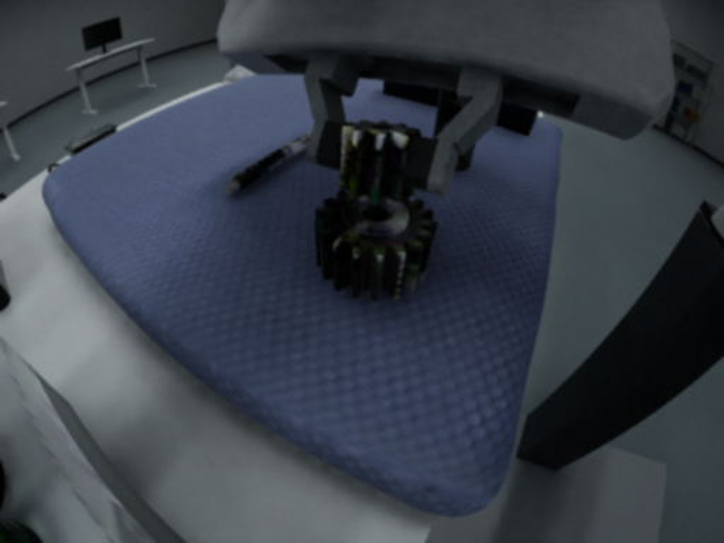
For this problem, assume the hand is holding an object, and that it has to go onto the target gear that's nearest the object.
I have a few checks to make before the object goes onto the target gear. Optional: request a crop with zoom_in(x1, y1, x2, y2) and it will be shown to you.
zoom_in(310, 80, 480, 250)
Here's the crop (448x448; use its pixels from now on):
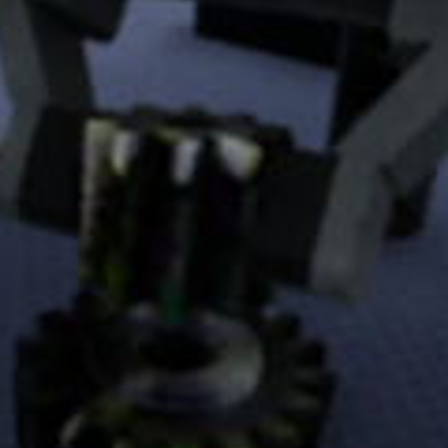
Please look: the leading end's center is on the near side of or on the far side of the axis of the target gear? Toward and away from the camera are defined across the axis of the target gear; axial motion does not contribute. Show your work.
Leading end at (177, 283), target gear at (176, 345)
Gap along the axis ≈ 8.7 mm
Pushed straight on, it lands at (174, 331)
Its miss has a component of 14.4 px to the far side
Scale that way ≈ 3.63 px/mm
Offset = 14.4 / 3.63 = 4.0 mm
Final answer: far side
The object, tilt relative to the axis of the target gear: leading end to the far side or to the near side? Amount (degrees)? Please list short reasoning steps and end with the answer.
Leading end at (177, 283)
20 mm back along its center line: (189, 156)
If it were straight, that would be at (187, 163)
The difference has a component of 8.9 px to the far side
At about 2.71 px/mm, that's 8.9 / 2.71 = 3.3 mm
Its back end leans asin(3.3 / 20) = 9° that way, so its leading end points to the near side
Final answer: near side, 9 degrees
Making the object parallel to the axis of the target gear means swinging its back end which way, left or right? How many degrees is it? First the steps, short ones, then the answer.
Leading end at (177, 283)
20 mm back along its center line: (189, 156)
If it were straight, that would be at (187, 163)
The difference has a component of 0.9 px right
At about 7.12 px/mm, that's 0.9 / 7.12 = 0.1 mm
Its back end leans asin(0.1 / 20) = 0° that way
Final answer: 0 degrees
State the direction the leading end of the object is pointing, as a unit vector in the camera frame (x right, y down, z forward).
[-0.06, 0.81, 0.58]
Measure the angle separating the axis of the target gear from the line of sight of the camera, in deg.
55 degrees
